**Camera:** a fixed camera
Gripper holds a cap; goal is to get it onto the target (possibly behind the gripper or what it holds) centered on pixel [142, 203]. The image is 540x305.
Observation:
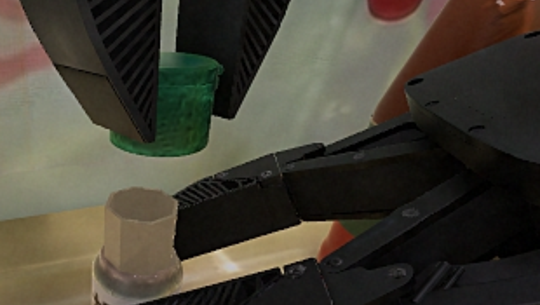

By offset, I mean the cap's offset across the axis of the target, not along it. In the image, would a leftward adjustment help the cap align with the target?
Yes
